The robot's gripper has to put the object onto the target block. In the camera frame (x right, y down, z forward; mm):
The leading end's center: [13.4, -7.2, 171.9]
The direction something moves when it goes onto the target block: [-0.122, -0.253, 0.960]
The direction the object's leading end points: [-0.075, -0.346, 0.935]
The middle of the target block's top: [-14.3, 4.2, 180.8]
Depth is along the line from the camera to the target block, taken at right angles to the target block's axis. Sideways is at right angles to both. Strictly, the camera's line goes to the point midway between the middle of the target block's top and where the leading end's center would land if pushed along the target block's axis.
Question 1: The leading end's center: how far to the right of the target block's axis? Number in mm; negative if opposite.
30.0
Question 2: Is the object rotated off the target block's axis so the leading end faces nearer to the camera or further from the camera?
Nearer
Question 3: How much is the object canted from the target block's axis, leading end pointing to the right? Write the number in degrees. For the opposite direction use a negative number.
5
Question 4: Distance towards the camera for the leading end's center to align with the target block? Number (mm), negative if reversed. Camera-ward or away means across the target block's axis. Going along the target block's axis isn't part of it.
-0.6
